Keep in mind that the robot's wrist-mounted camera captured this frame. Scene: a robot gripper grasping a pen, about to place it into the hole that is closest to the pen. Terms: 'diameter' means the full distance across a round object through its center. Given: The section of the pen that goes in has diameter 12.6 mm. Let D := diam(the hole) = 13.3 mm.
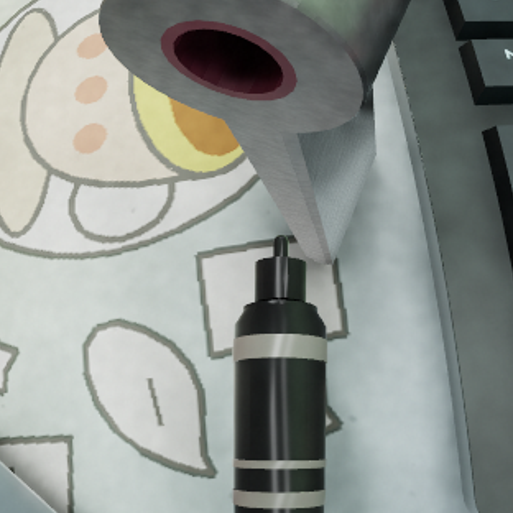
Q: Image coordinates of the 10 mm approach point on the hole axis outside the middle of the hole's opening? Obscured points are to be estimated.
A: x=194, y=130

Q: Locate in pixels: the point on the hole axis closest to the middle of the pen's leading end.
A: x=183, y=153

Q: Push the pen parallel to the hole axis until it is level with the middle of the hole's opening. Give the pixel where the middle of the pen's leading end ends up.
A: x=313, y=156

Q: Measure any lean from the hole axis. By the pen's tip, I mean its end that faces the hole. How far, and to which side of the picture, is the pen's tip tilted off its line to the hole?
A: 19.3° to the left

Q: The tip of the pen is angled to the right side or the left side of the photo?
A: It is angled to the left side.

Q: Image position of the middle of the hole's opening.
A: x=227, y=63

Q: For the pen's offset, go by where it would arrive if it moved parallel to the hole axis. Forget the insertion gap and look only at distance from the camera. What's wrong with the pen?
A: Too far from the camera.

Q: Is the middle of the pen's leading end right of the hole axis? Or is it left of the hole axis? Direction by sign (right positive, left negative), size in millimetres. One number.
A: 14.9

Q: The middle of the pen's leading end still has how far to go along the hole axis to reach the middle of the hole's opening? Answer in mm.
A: 13.1 mm

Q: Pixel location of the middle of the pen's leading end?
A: x=281, y=235
